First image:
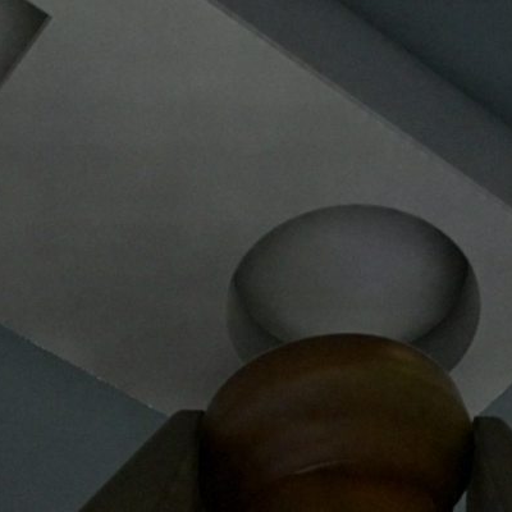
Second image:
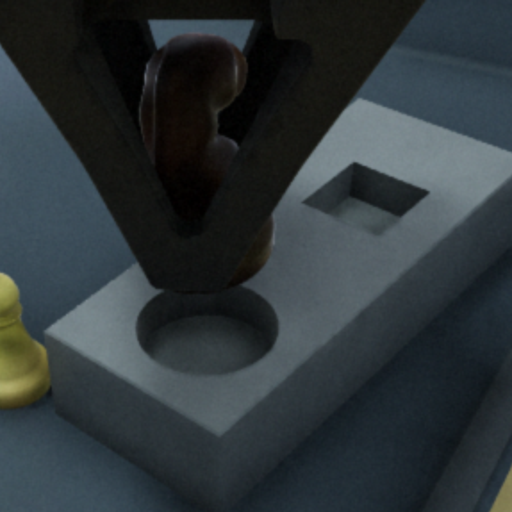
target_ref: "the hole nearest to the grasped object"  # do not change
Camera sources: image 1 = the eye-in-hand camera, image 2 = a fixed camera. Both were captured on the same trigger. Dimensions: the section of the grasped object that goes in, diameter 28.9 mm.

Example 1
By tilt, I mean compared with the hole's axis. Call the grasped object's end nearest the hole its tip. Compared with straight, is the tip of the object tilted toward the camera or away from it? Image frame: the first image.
The tip is tilted 7° toward the camera.
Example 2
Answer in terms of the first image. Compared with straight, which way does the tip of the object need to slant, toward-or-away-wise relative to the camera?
Away from the camera
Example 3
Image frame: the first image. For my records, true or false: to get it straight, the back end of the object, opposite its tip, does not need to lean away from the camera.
True
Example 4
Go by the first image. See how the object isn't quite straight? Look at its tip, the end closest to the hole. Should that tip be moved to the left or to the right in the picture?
Right
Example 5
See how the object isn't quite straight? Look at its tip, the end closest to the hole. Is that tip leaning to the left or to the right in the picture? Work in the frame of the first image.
Left
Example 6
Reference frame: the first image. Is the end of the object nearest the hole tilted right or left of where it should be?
left
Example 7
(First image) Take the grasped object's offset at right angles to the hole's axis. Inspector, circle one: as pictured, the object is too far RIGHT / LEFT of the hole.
Left
